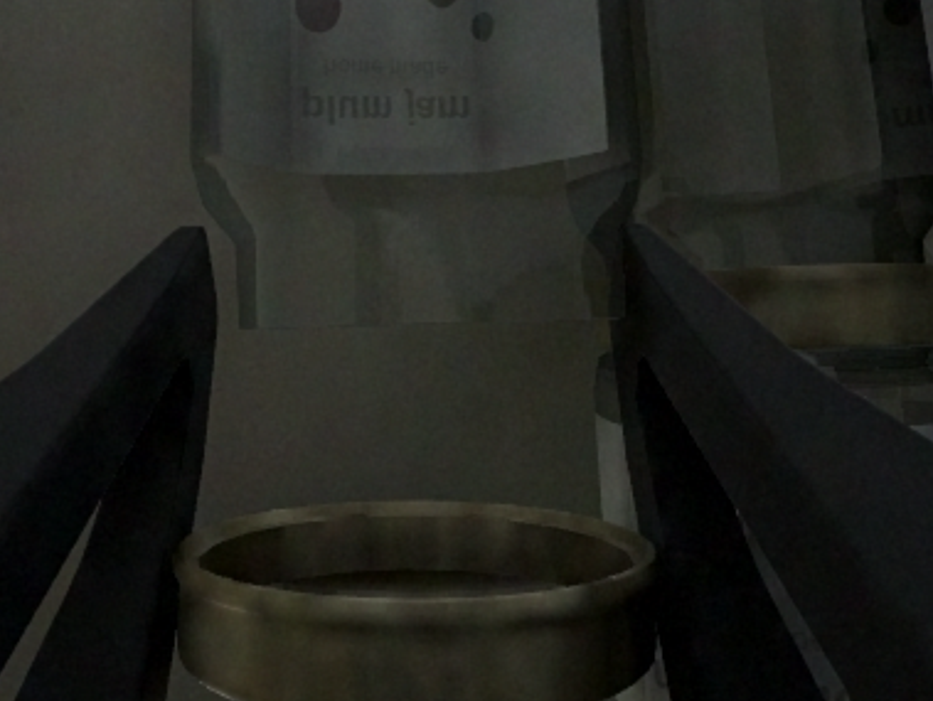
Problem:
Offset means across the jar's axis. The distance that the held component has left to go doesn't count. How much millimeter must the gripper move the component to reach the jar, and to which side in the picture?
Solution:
2.4 mm to the right
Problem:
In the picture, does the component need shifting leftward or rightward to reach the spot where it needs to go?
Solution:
It needs shifting rightward.
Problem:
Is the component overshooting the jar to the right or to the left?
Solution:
left
